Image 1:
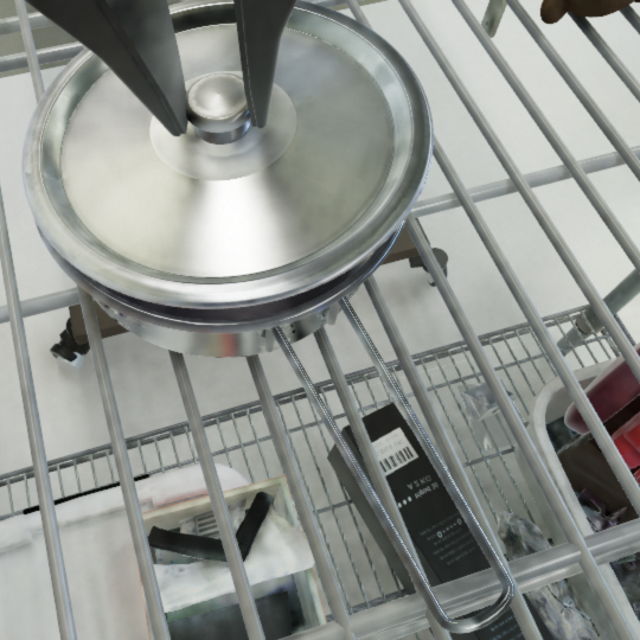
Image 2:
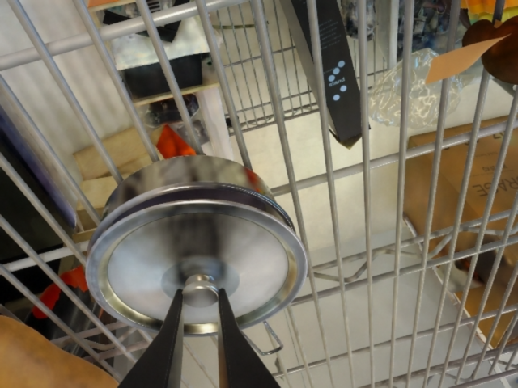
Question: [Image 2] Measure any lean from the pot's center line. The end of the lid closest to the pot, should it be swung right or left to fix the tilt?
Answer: It should be swung left.
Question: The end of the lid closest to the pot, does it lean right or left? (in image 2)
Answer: It leans right.
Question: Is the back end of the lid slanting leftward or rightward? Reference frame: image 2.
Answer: It slants leftward.
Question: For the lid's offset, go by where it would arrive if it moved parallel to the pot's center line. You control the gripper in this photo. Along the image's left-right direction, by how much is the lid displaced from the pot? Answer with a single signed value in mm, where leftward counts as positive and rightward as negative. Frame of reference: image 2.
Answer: -1 mm
